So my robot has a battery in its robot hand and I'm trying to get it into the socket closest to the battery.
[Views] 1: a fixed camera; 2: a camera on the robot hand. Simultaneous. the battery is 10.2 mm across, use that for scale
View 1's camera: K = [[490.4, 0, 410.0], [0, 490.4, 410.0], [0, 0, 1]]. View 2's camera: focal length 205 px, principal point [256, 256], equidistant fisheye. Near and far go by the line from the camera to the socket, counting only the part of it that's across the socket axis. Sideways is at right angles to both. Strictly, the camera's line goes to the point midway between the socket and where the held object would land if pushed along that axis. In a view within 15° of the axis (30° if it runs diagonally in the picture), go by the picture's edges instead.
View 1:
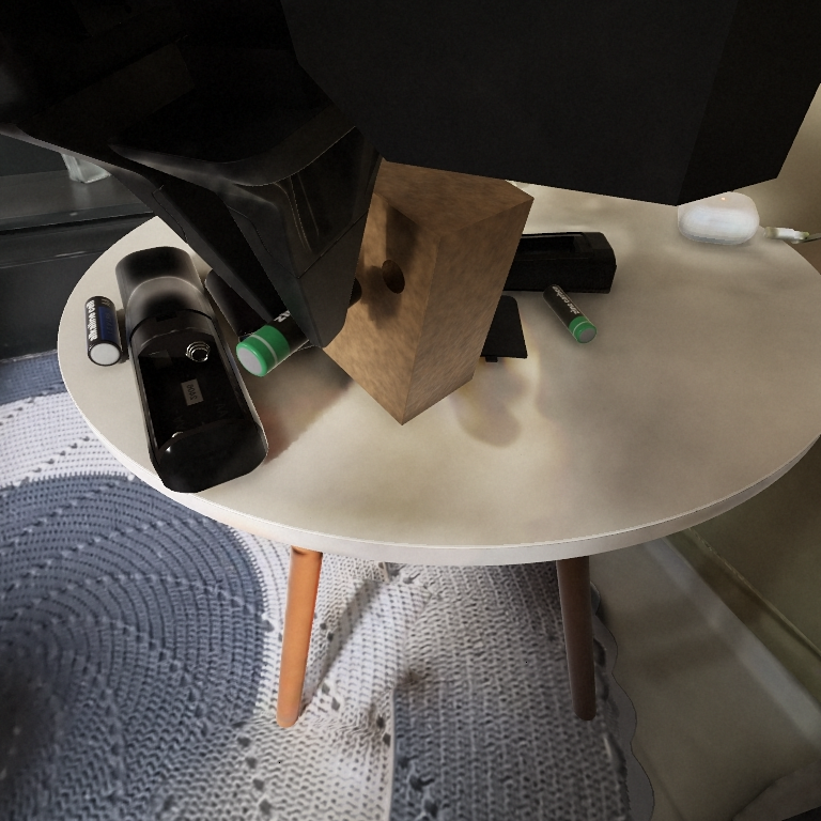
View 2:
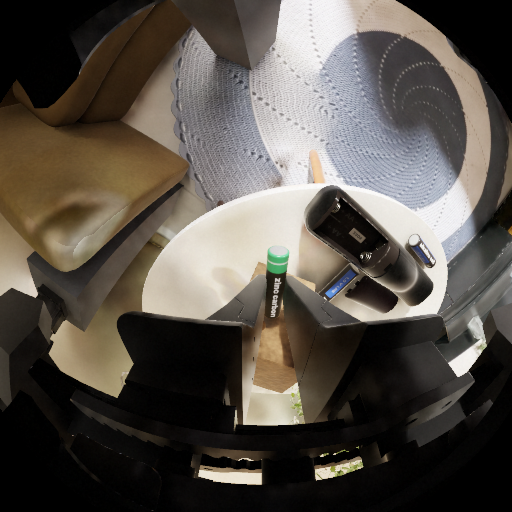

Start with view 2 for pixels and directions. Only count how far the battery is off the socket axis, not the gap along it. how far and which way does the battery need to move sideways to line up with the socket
4.6 mm left
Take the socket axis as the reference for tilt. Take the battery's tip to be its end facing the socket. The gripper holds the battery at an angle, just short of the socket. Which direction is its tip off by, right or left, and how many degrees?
Right, 14 degrees
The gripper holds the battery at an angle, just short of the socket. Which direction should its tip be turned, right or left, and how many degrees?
Left, 14 degrees
